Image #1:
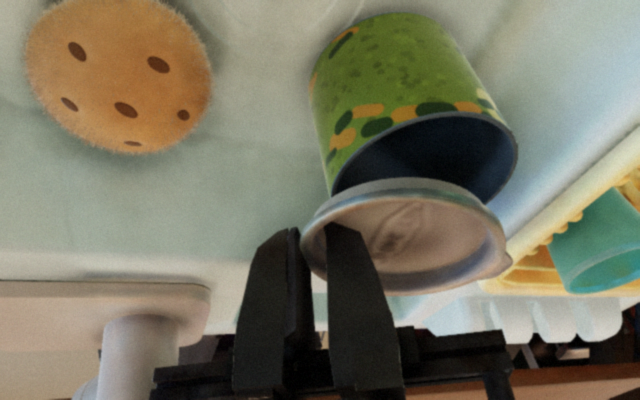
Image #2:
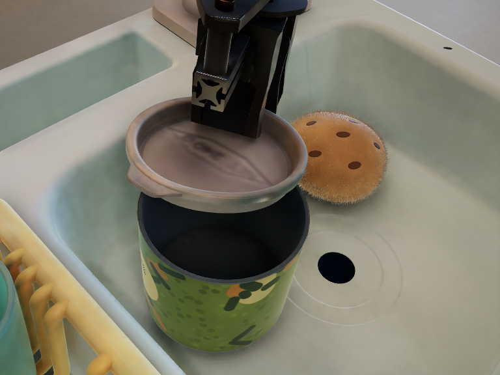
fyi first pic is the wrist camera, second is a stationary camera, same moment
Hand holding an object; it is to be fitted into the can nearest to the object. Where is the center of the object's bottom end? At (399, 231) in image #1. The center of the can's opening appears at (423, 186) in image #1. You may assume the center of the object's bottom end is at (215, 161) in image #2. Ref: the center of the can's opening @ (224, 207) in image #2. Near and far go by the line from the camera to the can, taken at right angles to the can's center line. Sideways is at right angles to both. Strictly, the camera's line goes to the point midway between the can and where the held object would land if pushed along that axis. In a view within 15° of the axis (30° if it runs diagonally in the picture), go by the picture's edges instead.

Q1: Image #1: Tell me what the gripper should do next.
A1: Swing the object's rear end 11° to the right, pivoting on its leading end. Shift the object 13 mm to the right and 6 mm toward the viewer. Then push it straight in.
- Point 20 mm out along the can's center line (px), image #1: (443, 235)
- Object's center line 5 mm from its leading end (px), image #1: (400, 244)
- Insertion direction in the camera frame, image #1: [-0.15, -0.78, 0.61]
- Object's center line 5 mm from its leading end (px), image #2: (217, 150)
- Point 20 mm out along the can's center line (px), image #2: (229, 171)
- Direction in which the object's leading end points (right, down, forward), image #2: [-0.16, 0.78, 0.61]
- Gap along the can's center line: 10 mm
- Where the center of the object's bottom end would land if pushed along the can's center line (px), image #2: (214, 180)
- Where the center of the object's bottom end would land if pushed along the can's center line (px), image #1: (391, 207)
